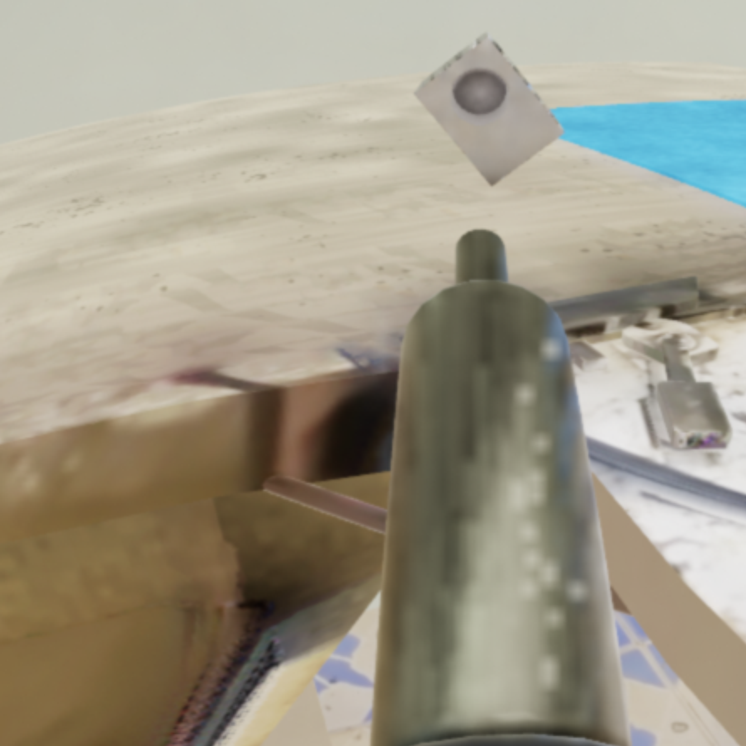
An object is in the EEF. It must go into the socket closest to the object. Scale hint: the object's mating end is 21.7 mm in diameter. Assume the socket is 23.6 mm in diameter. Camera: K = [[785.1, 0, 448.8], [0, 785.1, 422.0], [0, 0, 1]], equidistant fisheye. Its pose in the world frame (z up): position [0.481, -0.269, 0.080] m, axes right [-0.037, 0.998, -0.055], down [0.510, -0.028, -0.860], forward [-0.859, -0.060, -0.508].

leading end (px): x=480, y=250
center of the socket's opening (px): x=479, y=96
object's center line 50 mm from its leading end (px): x=490, y=478
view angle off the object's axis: 29.7°
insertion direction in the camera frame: [0.04, -0.51, 0.86]
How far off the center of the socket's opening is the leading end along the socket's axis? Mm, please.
Unclear from nearly end-on: roughly 196 to 229 mm. A side view would settle it.
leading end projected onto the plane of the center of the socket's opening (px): x=480, y=97
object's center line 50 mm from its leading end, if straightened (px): x=479, y=403
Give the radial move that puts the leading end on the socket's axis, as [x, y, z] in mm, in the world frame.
[0.0, -0.3, 0.1]
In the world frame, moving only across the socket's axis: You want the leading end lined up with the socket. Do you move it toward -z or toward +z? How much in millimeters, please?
+z, 0.1 mm
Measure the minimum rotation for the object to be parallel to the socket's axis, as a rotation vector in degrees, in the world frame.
[0, -12, -1]
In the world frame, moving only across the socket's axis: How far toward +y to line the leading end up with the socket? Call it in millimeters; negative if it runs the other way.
-0.3
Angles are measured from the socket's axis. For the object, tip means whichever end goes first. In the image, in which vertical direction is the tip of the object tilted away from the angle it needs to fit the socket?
Up
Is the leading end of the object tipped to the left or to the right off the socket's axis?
left
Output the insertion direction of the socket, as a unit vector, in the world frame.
[-1.00, 0.00, 0.00]
